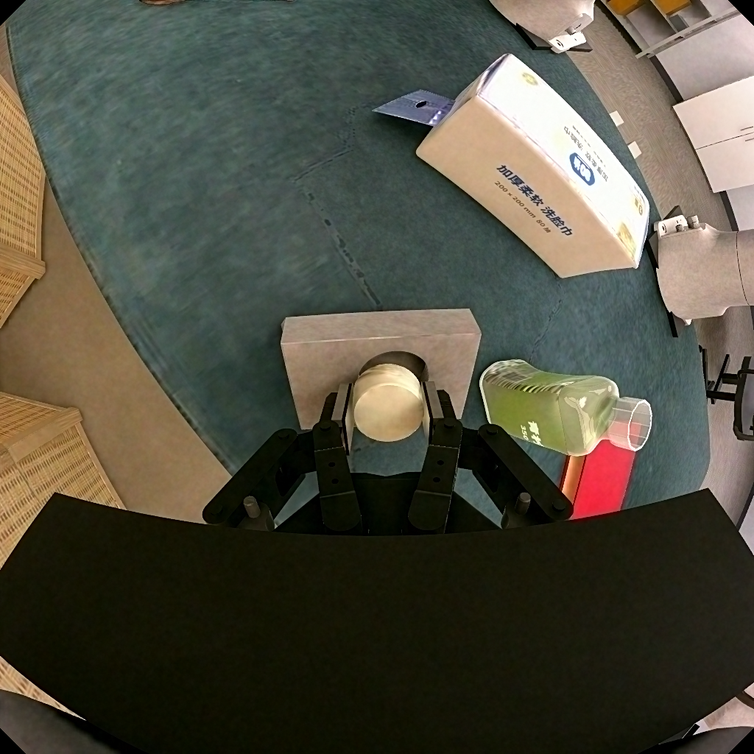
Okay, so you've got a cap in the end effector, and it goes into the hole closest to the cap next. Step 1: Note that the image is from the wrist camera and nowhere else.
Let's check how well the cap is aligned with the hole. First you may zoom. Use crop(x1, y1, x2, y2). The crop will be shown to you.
crop(310, 330, 450, 470)
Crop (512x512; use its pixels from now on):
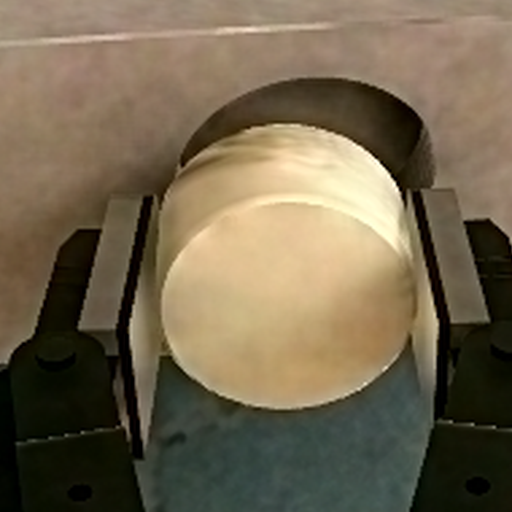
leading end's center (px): x=282, y=236
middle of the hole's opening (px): x=307, y=179
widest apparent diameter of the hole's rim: 262 px
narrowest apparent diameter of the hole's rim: 187 px
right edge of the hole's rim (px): x=436, y=159
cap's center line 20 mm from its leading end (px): x=287, y=311
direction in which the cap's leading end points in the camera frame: [-0.01, -0.48, 0.87]
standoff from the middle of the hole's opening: 12 mm
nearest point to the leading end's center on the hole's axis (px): x=316, y=233
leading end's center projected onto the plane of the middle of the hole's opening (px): x=274, y=182
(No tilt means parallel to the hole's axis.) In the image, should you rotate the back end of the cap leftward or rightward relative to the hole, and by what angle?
Rightward, 2°
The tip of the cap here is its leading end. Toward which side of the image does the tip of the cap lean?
Right
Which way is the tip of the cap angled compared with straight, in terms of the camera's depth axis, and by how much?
Away from the camera, 15°
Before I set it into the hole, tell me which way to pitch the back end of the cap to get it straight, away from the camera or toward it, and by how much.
Away from the camera by 15°
